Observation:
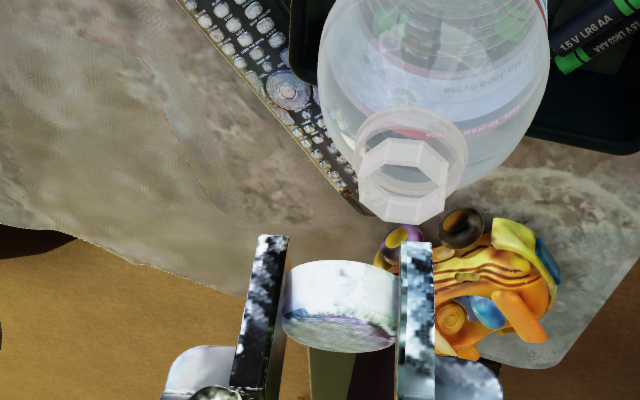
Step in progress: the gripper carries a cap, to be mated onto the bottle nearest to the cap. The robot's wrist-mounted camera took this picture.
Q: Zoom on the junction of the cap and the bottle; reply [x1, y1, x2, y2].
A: [230, 90, 540, 400]
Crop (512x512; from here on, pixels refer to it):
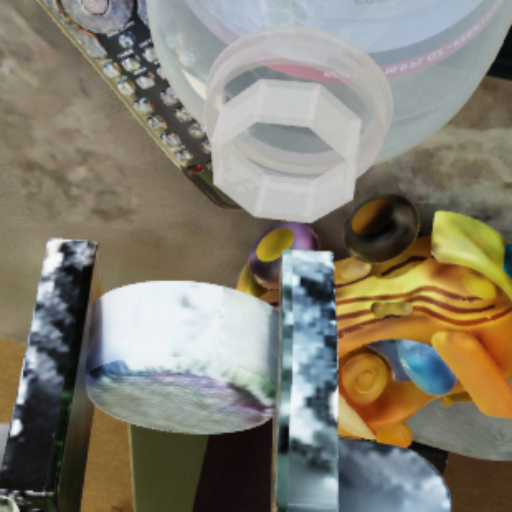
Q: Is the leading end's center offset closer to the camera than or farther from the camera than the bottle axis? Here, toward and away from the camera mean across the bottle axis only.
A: Farther
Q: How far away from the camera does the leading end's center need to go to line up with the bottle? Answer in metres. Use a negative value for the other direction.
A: -0.0089
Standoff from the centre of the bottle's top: 0.0236 m
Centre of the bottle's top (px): [282, 170]
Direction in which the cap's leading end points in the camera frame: [0.10, -0.85, 0.52]
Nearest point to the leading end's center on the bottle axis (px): [252, 298]
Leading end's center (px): [188, 325]
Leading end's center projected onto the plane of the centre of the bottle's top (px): [222, 200]
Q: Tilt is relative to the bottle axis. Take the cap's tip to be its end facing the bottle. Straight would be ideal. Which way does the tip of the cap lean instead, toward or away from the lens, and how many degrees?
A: Toward the lens, 13°
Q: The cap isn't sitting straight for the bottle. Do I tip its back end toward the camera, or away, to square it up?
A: Toward
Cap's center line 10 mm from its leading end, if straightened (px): [171, 386]
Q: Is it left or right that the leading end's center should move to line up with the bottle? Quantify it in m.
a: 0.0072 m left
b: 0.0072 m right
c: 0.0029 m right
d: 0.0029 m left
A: b
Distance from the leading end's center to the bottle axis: 0.0114 m
